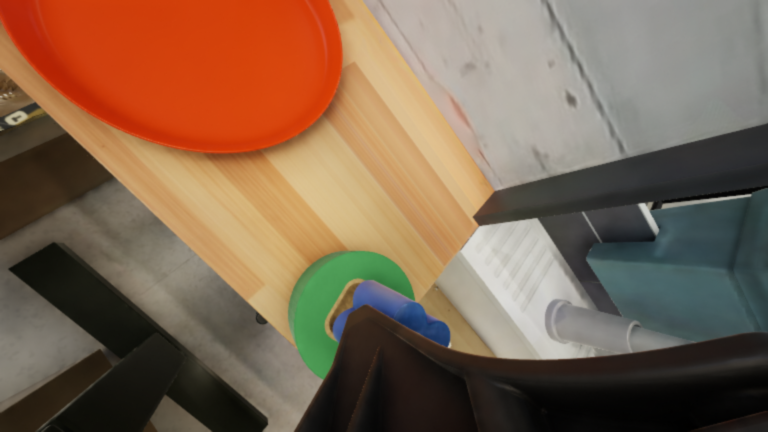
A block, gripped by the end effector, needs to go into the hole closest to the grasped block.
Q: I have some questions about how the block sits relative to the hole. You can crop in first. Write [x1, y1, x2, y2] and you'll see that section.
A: [280, 210, 470, 400]
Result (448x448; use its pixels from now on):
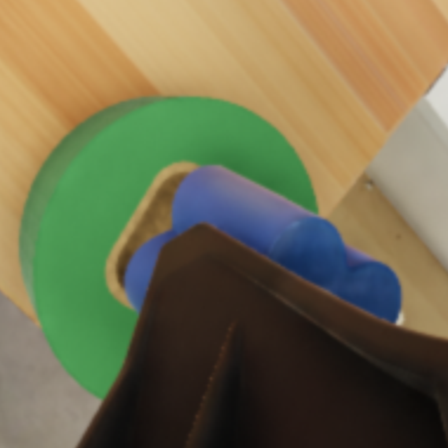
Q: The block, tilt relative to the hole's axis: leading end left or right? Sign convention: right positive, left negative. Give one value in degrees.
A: -4.3
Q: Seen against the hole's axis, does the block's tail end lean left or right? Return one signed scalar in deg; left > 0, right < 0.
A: -4.3
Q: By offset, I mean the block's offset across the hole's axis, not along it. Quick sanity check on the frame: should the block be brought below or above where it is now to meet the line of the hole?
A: Below
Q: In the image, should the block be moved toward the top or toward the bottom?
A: Bottom
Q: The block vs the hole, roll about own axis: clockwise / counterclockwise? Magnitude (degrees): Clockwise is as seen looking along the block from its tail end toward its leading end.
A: Clockwise, 1.6 degrees
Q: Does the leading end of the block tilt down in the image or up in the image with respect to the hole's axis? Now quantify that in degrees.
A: Up, 7.6 degrees
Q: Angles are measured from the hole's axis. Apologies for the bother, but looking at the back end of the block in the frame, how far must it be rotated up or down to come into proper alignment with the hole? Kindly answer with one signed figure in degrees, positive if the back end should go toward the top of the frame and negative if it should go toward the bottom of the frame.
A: +7.6°
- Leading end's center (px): x=213, y=256
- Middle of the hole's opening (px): x=192, y=249
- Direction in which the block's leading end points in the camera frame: [-0.50, -0.03, 0.87]
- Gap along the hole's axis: 36.4 mm
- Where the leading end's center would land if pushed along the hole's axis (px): x=163, y=226
